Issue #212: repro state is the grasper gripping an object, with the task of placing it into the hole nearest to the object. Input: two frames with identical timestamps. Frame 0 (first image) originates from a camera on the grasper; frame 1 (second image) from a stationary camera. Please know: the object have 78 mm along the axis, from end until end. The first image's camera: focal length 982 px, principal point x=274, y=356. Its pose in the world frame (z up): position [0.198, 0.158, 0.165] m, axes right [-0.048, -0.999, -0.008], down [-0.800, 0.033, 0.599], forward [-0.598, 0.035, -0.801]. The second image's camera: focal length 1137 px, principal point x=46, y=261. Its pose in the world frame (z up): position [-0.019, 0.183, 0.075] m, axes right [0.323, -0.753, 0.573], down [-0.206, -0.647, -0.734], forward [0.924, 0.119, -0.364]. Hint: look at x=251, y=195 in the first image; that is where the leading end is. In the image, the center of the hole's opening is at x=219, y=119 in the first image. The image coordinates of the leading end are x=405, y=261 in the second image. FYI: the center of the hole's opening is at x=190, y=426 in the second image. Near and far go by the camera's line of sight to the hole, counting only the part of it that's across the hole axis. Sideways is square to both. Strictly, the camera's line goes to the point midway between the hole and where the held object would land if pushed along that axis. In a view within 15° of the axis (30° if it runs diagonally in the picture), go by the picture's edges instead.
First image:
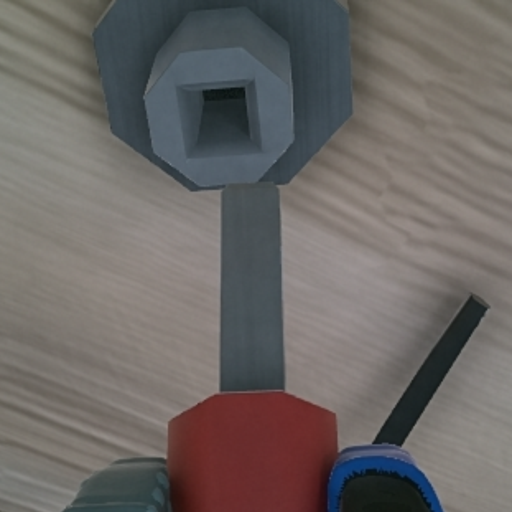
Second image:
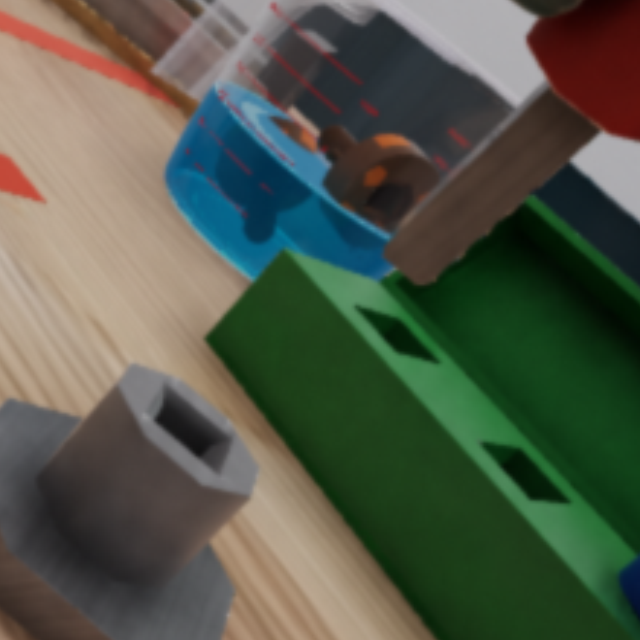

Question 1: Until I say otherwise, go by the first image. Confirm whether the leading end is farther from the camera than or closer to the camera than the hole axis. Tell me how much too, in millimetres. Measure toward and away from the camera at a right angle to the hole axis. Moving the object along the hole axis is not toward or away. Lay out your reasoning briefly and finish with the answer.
The first image: leading end at x=251, y=195, hole at x=219, y=119
The second image: leading end at x=405, y=261, hole at x=190, y=426
Let g be the gap along the axis, d the offset away from the first image's camera, and s the offset to the right in the first image
s ≈ 5.8 mm
In the first image it looks 9.1 mm out along the axis: 0.4 g + 0.92 d - 0.04 s = 9.1
In the second image it looks 35.6 mm out along the axis: 0.92 g - 0.39 d - 0.03 s = 35.6
Solving: g = 36.5 mm, d = -5.7 mm
=> 5.7 mm closer
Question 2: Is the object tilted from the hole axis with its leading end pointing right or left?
Left
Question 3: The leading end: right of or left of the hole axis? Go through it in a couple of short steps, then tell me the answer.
Leading end at x=251, y=195, hole at x=219, y=119
Gap along the axis ≈ 36.5 mm
Pushed straight in, it lands at x=257, y=91
Its miss has a component of 35.0 px right
Scale that way ≈ 6.06 px/mm
Offset = 35.0 / 6.06 = 5.8 mm
=> Right
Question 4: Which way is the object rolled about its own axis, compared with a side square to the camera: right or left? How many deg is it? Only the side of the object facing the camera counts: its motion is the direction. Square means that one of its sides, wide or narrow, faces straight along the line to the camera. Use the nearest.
4 deg left
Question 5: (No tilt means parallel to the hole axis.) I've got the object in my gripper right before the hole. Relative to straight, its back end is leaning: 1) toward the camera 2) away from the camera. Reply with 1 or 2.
2
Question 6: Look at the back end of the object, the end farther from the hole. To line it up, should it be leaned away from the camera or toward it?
Toward it
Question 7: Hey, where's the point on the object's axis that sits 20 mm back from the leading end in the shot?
x=253, y=322
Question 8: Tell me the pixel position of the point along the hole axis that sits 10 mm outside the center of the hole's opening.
x=216, y=145
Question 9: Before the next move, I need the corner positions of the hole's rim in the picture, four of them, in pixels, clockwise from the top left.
x=178, y=88, x=252, y=82, x=259, y=150, x=189, y=156
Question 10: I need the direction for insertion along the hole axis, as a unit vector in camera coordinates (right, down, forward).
[0.01, -0.60, 0.80]
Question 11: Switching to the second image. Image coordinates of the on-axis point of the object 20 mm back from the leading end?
x=508, y=164
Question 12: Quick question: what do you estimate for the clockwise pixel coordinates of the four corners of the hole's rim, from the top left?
x=165, y=385, x=229, y=438, x=216, y=471, x=148, y=414
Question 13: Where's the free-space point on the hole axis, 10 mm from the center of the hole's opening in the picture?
x=235, y=377
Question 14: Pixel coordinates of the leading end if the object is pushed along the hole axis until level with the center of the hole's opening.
x=232, y=446
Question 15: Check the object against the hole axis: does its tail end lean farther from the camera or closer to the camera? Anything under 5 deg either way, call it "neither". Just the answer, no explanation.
Closer
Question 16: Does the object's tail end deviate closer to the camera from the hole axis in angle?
Yes
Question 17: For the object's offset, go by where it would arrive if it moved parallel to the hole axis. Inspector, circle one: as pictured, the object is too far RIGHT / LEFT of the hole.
Right
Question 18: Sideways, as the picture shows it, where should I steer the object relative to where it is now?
Further left
